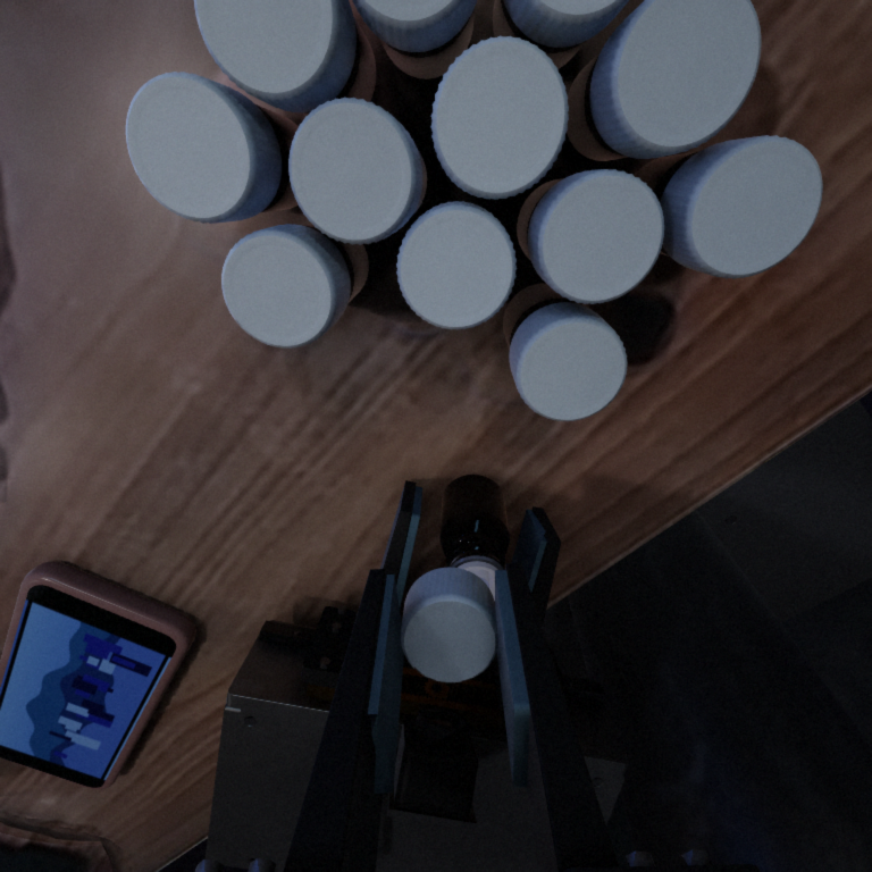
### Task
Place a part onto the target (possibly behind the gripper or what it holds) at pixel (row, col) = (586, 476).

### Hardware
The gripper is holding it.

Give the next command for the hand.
Tilt the part's rear end 15° further from the camera, pivoting on its leading end. Shift the part 8.4 mm to the right. Then push it straight on.
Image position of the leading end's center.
(449, 608)
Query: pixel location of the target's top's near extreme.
(476, 566)
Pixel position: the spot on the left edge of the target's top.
(449, 586)
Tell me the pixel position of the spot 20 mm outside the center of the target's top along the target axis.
(479, 639)
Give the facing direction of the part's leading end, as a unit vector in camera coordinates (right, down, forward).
[0.03, -0.21, 0.98]
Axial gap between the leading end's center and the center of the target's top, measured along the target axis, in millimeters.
9.1 mm
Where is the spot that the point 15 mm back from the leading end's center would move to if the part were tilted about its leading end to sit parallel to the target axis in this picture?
(448, 651)
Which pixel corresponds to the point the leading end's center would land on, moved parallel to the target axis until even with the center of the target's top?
(450, 586)
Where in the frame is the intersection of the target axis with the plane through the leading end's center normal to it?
(477, 609)
